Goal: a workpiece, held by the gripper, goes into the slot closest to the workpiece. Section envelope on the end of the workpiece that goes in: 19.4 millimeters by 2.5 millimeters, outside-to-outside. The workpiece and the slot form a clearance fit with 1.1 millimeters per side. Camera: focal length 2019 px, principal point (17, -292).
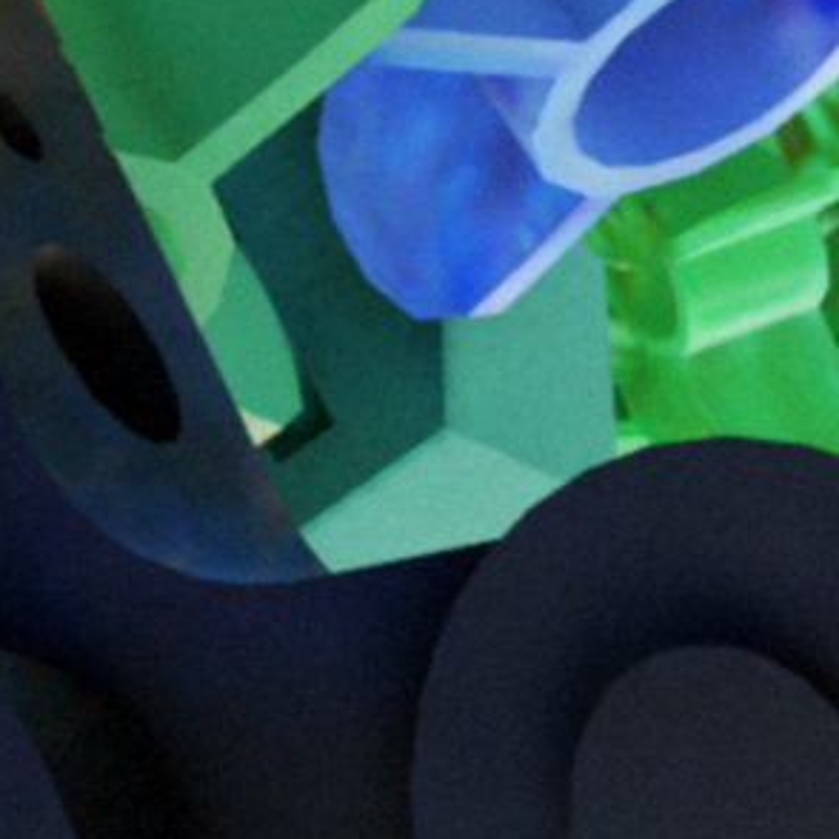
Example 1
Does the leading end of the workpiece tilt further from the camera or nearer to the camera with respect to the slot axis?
nearer
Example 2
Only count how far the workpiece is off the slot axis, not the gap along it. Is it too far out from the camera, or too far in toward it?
Too far in toward the camera, 13.3 mm.
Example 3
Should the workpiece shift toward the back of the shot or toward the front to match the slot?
Toward the back
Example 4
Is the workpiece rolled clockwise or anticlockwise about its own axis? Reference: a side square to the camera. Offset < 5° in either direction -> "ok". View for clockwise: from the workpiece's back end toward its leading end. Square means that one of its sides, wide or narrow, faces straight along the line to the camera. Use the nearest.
clockwise
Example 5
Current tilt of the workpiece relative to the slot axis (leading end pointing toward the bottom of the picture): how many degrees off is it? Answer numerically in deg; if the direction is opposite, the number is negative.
3
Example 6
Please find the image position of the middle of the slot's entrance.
(234, 302)
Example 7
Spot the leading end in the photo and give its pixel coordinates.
(259, 331)
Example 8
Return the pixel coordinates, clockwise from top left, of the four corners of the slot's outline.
(145, 193), (195, 155), (334, 424), (277, 464)
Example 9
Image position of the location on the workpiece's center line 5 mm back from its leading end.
(211, 302)
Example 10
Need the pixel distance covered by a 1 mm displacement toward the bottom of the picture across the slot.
15.3
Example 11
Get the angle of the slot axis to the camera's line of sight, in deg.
32°
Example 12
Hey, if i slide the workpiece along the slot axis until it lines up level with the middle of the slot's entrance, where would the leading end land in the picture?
(395, 395)
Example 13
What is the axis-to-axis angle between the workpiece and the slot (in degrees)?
6°
